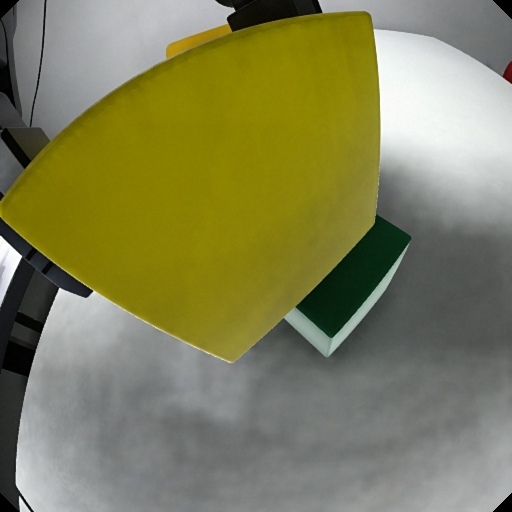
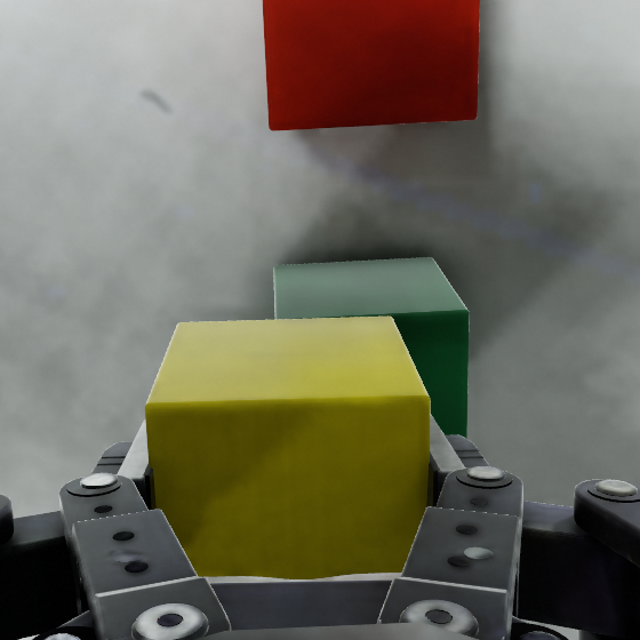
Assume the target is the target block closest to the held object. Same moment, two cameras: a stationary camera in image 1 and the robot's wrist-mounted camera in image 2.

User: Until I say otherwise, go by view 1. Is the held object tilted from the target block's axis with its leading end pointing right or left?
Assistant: right
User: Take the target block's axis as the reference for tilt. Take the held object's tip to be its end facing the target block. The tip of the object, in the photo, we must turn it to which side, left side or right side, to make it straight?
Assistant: left
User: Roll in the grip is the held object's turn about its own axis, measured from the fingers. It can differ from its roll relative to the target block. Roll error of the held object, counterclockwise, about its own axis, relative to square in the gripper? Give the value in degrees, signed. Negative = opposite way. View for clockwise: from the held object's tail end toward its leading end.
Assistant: 0
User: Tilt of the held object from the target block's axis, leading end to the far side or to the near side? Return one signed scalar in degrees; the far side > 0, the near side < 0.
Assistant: -3
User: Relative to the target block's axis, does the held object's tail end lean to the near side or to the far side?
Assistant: far side
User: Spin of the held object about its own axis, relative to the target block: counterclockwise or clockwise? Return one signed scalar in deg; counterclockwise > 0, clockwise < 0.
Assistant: -1
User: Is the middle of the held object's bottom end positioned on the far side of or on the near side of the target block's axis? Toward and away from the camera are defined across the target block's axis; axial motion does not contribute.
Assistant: near side
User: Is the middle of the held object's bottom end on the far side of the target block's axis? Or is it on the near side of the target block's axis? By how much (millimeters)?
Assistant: 7.0 mm to the near side
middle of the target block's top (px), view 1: (324, 242)
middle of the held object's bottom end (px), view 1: (249, 237)
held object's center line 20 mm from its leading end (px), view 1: (221, 183)
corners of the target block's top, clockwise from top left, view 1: (233, 250), (316, 179), (413, 236), (331, 339)
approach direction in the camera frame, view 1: [0.24, 0.52, 0.82]
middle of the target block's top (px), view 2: (374, 404)
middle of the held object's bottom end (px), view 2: (287, 418)
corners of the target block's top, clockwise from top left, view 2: (274, 320), (471, 309), (467, 483), (283, 492)
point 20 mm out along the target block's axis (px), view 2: (384, 441)
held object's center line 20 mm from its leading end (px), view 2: (288, 456)
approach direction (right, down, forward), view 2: [0.00, -0.30, 0.95]
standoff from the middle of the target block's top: 21.1 mm
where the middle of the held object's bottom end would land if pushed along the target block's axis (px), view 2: (285, 380)
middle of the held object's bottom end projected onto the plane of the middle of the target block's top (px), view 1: (265, 272)
